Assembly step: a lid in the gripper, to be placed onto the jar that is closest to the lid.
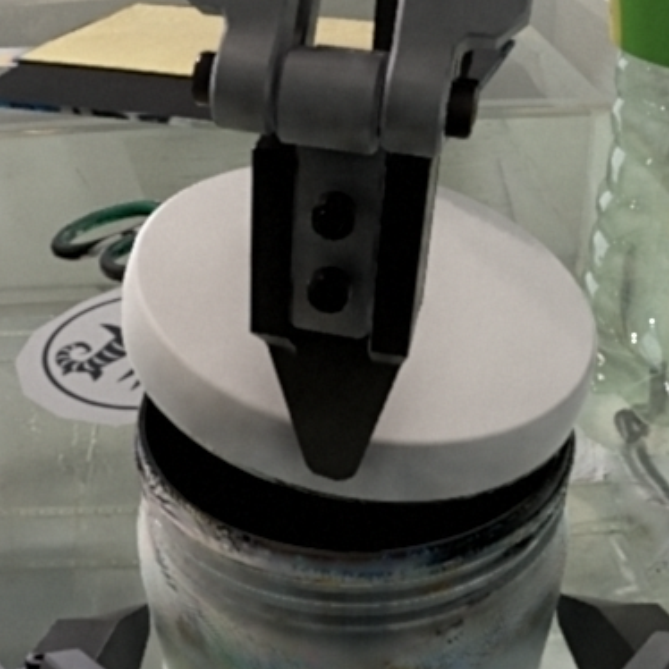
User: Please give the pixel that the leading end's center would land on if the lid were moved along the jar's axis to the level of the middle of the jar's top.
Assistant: [356, 402]
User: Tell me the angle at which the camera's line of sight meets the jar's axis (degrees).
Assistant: 54.0°
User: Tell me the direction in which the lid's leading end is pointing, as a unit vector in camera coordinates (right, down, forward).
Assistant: [-0.17, 0.82, 0.55]
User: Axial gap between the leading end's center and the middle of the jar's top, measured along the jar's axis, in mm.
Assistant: 16.1 mm
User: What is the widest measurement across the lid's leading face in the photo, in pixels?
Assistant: 468 px
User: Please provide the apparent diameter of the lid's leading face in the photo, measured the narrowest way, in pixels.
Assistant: 285 px
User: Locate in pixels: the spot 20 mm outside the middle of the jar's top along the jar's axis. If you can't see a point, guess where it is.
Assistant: [355, 316]
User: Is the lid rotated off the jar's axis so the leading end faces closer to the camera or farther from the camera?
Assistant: Farther
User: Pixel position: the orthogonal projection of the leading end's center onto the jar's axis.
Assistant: [355, 334]
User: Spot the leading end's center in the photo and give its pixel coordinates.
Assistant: [357, 332]
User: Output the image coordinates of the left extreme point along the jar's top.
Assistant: [137, 400]
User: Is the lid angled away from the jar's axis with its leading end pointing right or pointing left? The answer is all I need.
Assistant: Left
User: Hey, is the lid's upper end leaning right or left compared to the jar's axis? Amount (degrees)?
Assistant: Right, 10.3°
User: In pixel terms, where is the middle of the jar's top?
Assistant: [354, 404]
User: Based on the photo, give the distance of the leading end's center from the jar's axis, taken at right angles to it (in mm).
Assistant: 0.7 mm
